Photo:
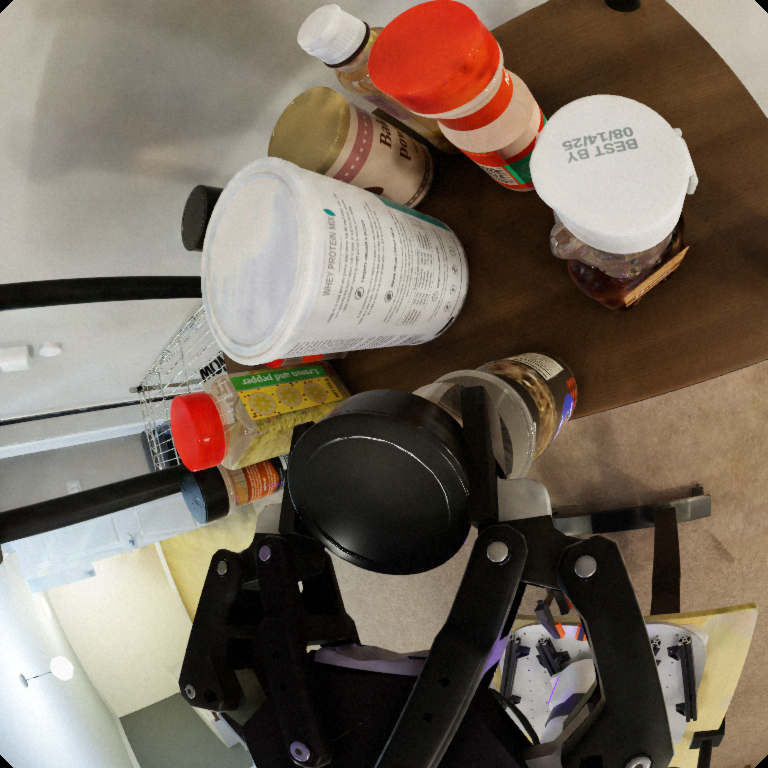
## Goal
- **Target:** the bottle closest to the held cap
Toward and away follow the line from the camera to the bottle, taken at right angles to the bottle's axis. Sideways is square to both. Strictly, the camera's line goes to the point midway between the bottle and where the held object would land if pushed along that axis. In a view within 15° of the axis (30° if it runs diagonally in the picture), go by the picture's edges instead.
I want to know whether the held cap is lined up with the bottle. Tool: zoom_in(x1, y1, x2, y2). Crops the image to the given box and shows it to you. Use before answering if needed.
zoom_in(270, 290, 580, 600)
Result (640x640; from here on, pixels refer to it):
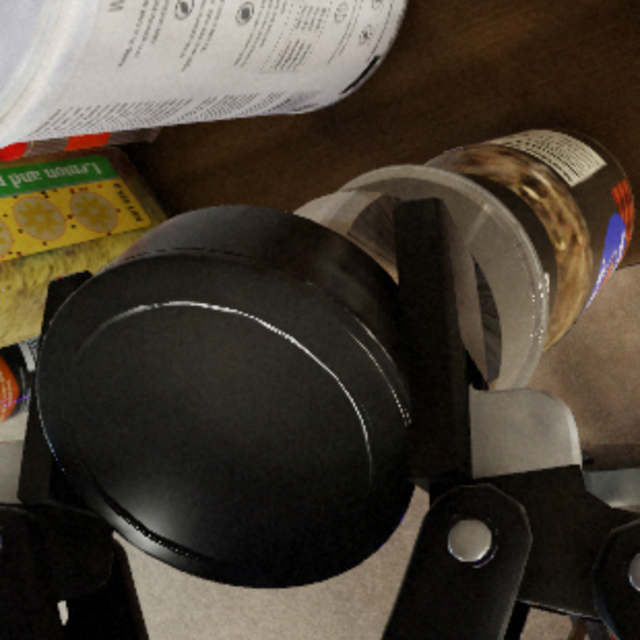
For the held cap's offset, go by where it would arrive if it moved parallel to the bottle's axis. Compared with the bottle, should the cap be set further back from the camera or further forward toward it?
Further forward
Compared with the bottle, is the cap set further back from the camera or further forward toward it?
Further back
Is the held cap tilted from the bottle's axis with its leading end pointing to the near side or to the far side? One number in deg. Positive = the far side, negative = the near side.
+10
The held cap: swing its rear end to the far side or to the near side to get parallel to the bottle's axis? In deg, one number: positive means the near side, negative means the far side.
-10
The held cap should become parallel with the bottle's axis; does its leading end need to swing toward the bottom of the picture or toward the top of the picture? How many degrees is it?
17 deg down
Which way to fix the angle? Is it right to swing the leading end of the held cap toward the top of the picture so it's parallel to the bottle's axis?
no
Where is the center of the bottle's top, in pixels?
(409, 305)
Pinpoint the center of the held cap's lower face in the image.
(256, 373)
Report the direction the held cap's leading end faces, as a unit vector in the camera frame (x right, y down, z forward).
[0.32, -0.29, 0.90]
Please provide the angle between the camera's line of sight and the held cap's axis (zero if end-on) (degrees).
36
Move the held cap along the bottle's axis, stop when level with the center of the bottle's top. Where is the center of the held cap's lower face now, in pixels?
(382, 302)
